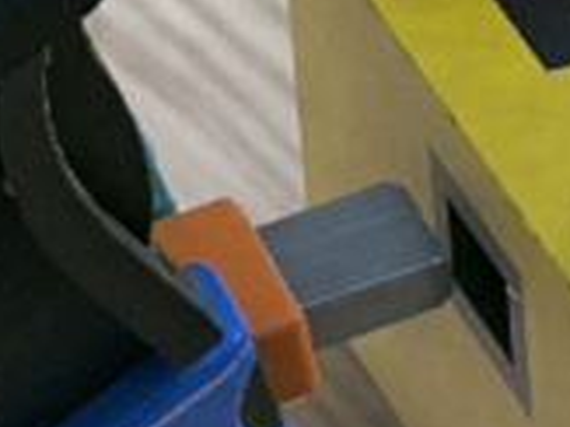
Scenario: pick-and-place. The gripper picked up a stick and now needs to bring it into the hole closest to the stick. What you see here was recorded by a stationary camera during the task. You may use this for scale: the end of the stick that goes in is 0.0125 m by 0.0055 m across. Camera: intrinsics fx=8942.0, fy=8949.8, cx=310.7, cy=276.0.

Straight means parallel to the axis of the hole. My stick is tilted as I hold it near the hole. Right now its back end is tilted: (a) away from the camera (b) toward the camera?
a
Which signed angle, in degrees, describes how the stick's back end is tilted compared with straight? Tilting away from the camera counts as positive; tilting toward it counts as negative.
+4.6°
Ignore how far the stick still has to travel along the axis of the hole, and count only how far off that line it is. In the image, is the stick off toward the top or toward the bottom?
Top
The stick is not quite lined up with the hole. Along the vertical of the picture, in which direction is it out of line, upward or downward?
Upward
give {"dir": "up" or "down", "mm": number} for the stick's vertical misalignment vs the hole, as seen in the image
{"dir": "up", "mm": 4.6}
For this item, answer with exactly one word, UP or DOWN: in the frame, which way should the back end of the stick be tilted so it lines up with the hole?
UP
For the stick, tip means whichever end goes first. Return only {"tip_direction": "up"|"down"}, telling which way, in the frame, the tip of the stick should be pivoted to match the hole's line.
{"tip_direction": "down"}
